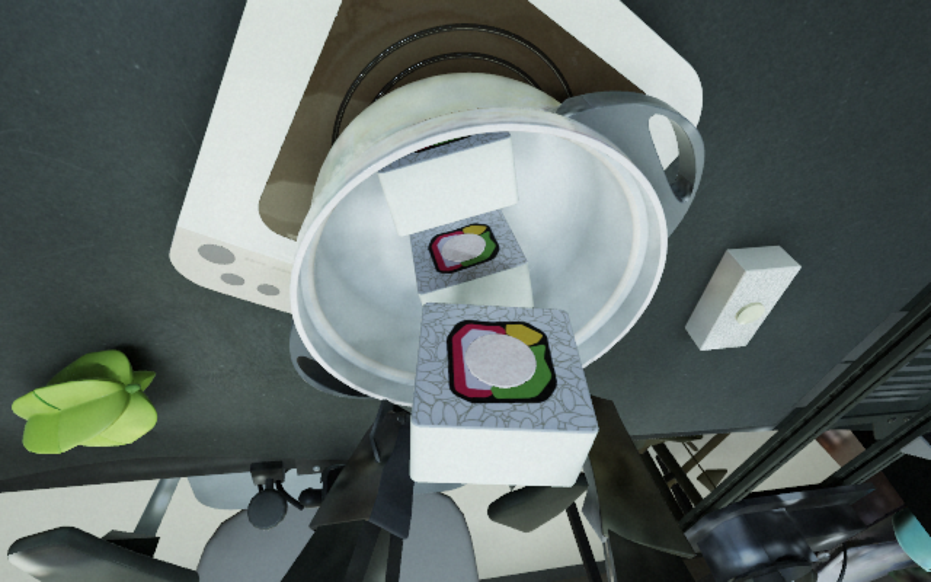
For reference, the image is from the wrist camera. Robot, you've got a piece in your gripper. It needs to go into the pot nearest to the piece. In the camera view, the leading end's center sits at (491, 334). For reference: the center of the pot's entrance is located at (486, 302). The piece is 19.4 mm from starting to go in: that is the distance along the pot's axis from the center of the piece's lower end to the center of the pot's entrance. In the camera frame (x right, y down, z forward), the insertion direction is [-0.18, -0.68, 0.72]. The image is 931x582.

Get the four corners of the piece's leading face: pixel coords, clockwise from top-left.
(423, 301), (567, 309), (551, 364), (421, 357)
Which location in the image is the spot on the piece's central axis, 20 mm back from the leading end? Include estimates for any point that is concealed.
(495, 394)
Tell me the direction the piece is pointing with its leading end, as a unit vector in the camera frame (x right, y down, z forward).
[-0.01, -0.63, 0.77]
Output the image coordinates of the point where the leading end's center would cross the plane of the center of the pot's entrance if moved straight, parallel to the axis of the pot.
(477, 286)
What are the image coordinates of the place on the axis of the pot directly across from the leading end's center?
(501, 350)
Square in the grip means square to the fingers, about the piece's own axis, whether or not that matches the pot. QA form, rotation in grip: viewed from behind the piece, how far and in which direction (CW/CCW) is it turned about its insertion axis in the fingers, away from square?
16° CW
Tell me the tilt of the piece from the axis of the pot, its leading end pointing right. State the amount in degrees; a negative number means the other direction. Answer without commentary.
8
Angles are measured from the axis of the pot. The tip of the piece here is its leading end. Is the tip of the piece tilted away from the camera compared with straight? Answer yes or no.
yes
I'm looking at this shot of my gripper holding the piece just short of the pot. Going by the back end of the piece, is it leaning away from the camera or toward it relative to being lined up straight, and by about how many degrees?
Toward the camera, 6°
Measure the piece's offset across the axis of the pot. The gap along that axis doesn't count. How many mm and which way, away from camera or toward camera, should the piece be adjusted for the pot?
8 mm away from the camera.
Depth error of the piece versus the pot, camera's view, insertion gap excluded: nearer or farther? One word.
nearer
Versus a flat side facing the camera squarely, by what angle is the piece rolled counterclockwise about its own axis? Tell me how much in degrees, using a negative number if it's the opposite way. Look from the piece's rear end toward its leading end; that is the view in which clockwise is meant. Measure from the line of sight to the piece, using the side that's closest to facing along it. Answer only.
-10
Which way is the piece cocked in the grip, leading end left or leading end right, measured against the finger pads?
Left
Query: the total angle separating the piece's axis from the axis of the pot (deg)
10
